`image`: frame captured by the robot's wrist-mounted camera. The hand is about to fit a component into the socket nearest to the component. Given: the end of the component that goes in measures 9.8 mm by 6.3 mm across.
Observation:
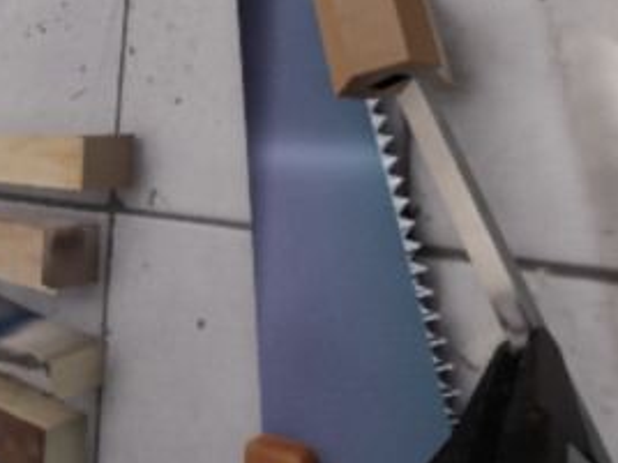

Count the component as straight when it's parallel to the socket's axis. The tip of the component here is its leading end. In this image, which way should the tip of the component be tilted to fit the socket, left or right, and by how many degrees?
Right, 9.1 degrees
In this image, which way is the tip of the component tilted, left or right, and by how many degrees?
Left, 9.1 degrees
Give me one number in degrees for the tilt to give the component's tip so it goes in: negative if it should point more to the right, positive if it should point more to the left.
-9.1°
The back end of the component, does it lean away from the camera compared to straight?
No
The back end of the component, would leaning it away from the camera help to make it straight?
Yes
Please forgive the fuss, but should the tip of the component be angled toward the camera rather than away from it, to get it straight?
Yes
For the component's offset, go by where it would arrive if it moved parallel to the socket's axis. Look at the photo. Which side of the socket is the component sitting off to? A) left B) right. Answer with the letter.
B
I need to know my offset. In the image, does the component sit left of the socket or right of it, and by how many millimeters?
Right of it, 6.3 mm
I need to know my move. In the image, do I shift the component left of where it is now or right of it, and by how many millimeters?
Left of it, 6.3 mm
